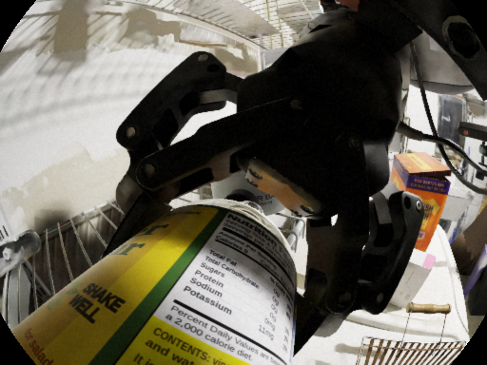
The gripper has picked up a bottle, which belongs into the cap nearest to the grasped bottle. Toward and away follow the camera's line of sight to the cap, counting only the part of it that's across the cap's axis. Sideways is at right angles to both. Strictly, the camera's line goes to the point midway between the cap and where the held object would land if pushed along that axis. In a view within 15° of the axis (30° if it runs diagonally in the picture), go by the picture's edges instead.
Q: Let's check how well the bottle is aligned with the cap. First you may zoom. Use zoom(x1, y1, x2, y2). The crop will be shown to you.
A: zoom(160, 160, 330, 330)
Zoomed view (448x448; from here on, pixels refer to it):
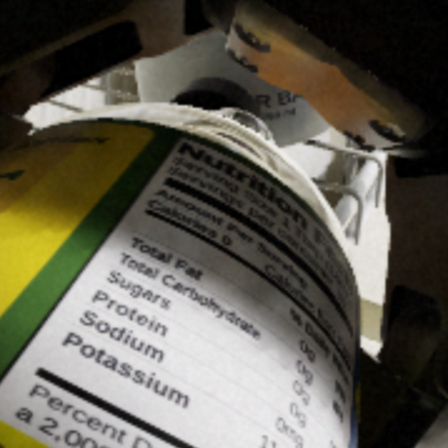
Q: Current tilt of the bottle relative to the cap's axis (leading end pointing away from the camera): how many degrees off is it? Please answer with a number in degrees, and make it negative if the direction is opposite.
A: +7
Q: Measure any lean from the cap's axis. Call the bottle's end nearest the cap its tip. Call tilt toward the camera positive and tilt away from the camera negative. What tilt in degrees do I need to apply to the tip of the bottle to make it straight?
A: +7°
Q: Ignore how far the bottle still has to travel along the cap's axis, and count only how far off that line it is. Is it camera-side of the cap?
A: Yes.
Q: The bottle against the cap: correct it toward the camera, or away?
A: away
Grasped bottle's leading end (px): (232, 148)
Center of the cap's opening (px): (207, 135)
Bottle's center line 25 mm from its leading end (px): (210, 190)
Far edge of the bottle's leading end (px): (213, 179)
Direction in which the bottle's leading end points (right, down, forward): [0.24, -0.25, 0.94]
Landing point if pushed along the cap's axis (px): (237, 139)
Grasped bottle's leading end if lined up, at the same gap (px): (202, 144)
